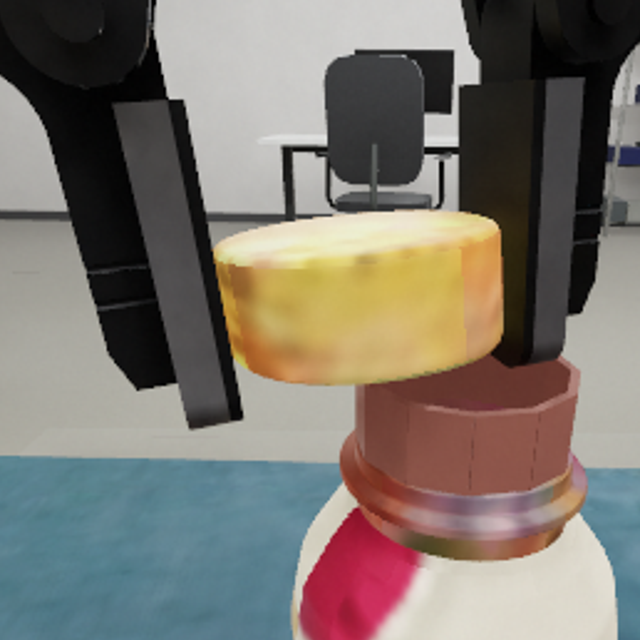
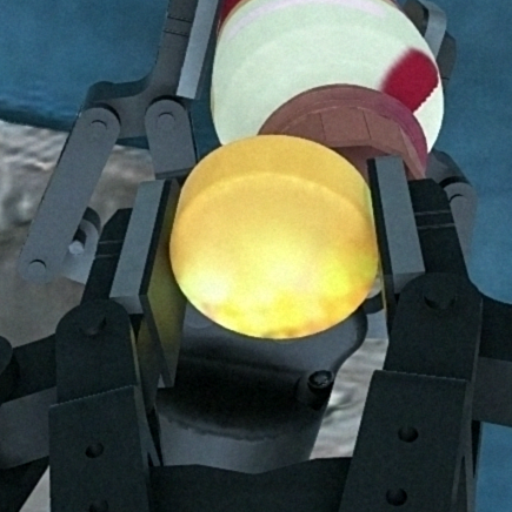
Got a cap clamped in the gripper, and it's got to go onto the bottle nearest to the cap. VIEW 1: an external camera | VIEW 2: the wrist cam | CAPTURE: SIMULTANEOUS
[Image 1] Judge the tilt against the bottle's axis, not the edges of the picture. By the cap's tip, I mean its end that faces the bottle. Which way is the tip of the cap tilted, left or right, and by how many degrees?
Right, 4 degrees

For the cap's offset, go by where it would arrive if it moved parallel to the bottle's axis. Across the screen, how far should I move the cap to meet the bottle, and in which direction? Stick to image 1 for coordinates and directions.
15 mm to the right

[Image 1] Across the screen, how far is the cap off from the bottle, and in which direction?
15 mm to the left

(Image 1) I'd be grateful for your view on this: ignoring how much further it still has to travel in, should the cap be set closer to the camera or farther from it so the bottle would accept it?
farther
